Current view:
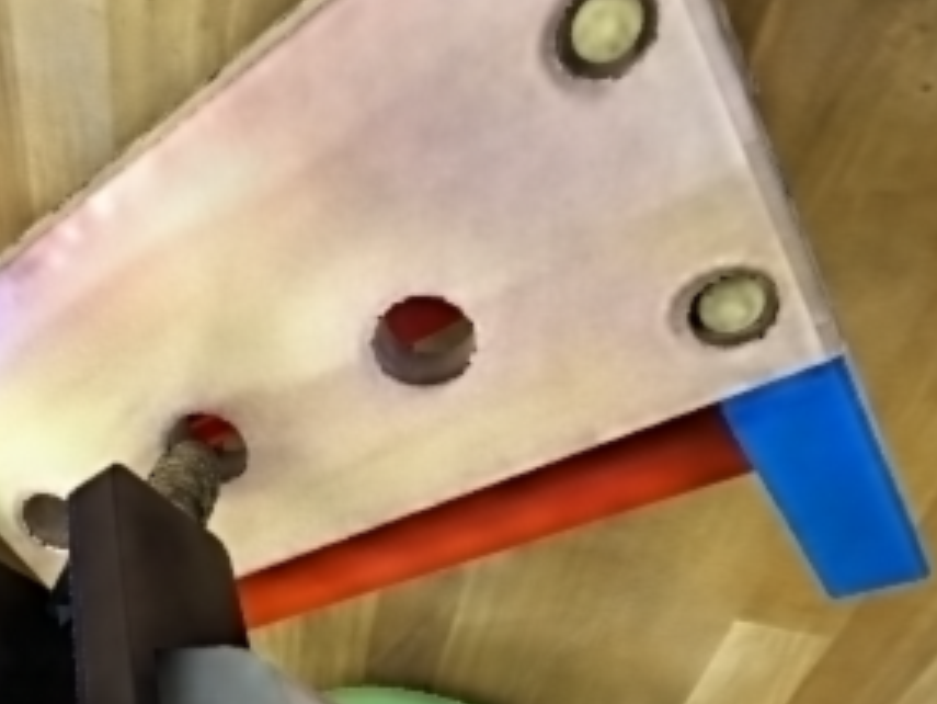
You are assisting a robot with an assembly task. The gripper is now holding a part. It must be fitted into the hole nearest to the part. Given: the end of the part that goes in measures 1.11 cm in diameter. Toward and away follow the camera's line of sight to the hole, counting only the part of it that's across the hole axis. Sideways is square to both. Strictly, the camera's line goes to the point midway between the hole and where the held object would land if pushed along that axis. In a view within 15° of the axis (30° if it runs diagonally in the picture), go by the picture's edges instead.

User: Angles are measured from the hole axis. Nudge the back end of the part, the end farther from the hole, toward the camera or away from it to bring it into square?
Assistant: Away from it
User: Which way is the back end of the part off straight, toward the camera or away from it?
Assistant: Toward the camera, by 15°.
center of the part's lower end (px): (195, 461)
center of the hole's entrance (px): (206, 449)
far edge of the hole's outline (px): (191, 477)
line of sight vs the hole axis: 39°
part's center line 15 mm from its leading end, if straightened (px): (166, 515)
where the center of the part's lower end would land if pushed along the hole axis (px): (203, 447)
